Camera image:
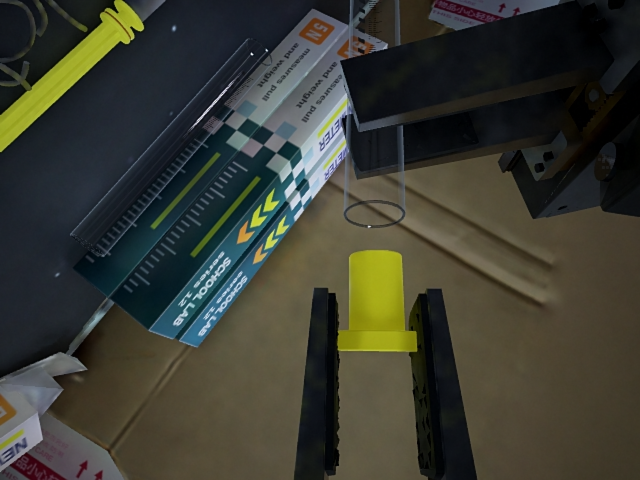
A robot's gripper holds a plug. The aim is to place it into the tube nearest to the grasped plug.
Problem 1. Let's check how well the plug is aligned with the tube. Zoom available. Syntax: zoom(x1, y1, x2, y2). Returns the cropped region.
zoom(280, 170, 520, 410)
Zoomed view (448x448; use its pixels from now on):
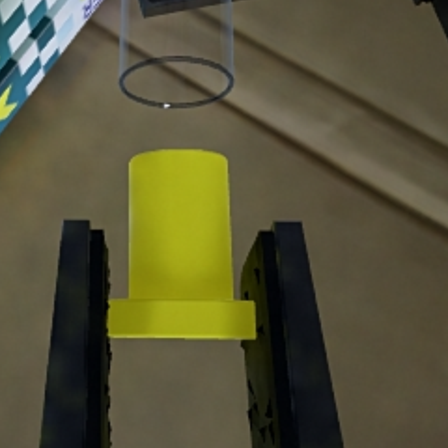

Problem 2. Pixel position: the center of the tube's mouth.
[175, 86]

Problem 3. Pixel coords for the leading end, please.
[177, 159]

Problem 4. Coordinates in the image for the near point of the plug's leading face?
[178, 148]

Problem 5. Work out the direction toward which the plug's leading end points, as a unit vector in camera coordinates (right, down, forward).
[0.01, -0.97, 0.26]

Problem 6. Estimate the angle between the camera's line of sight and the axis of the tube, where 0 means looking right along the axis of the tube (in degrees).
65

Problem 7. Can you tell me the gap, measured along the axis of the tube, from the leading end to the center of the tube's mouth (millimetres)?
11

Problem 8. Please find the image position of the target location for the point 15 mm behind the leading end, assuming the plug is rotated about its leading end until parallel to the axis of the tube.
[177, 248]

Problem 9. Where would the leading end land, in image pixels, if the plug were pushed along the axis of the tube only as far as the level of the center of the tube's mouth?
[178, 99]

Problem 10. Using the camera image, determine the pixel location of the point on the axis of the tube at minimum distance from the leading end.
[175, 148]

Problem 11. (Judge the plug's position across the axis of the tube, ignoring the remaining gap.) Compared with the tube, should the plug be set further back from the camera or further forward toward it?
Further forward

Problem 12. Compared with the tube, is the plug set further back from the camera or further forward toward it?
Further back

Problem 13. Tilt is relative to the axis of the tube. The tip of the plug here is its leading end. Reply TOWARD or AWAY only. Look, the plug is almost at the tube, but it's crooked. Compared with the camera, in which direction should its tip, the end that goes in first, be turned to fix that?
AWAY

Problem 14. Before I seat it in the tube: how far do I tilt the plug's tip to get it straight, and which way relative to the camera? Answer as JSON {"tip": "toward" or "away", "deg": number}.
{"tip": "away", "deg": 7}
